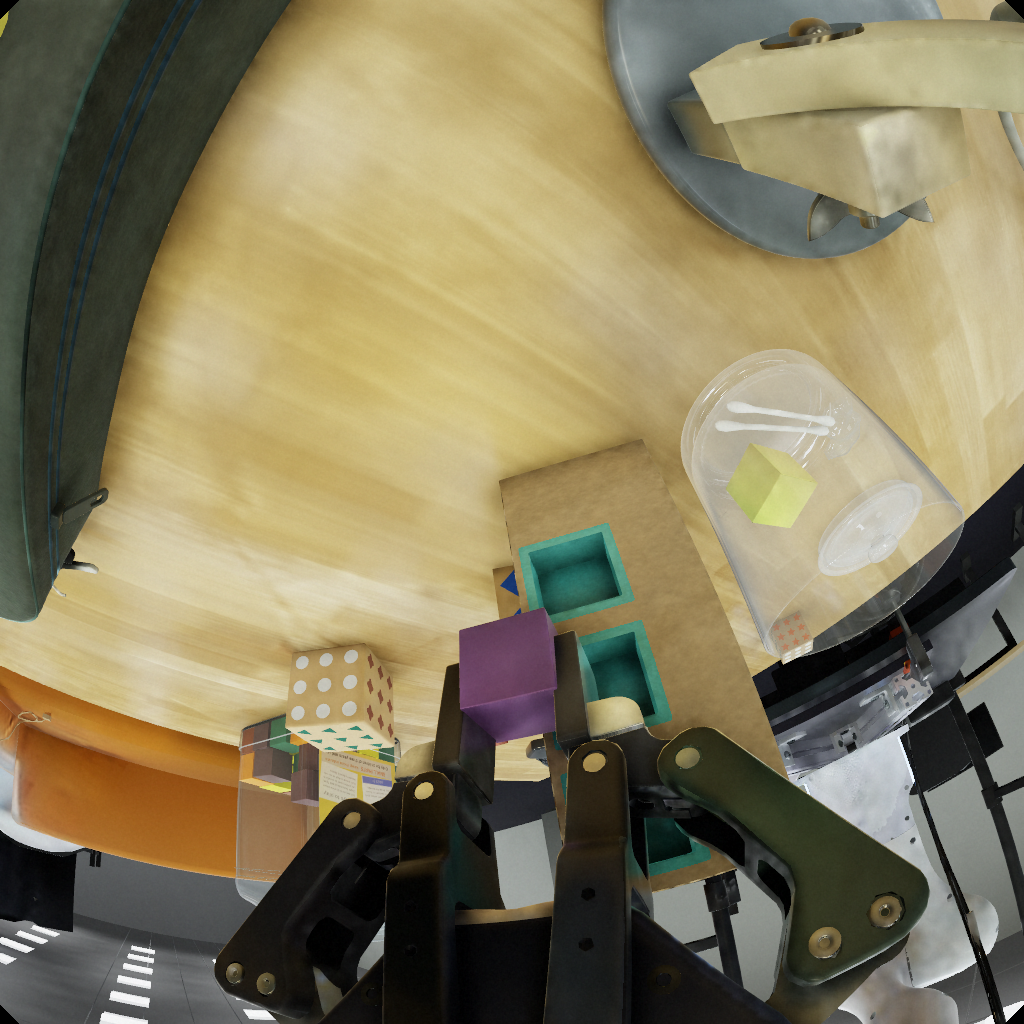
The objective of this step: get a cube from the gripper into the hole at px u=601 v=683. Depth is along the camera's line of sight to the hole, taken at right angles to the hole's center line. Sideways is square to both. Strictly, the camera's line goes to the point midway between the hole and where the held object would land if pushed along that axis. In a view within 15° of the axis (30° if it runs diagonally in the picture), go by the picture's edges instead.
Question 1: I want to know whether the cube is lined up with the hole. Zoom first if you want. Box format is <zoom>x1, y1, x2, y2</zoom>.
<zoom>390, 570, 810, 990</zoom>
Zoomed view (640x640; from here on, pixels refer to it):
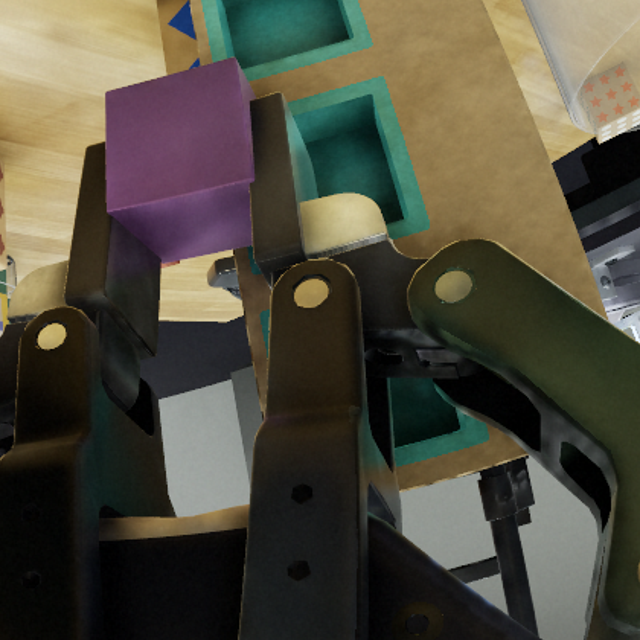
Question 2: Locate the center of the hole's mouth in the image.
[322, 172]
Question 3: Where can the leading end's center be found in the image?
[218, 194]
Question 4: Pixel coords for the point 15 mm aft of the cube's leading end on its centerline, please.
[193, 160]
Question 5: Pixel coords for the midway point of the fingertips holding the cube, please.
[201, 159]
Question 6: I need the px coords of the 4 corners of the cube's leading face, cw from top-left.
[154, 154], [271, 125], [290, 237], [161, 264]
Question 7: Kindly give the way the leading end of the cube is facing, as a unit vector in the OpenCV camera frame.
[0.34, 0.70, 0.63]
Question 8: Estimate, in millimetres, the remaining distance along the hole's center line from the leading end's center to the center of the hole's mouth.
3 mm
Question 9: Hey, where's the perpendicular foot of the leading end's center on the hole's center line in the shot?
[320, 166]
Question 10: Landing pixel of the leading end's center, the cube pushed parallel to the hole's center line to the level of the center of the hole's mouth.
[222, 199]
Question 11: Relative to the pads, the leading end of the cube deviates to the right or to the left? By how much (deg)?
left, 1 degree
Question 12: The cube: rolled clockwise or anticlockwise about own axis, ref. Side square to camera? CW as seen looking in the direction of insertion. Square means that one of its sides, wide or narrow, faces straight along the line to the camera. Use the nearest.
clockwise
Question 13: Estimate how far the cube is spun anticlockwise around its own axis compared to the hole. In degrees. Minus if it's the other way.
-2
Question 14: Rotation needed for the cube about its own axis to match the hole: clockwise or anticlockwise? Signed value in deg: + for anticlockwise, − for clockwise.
+2
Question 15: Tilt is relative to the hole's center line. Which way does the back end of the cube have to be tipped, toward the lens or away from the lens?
Toward the lens
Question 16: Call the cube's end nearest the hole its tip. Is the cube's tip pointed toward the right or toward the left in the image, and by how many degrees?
Toward the right, 2°
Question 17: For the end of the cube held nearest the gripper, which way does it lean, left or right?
left
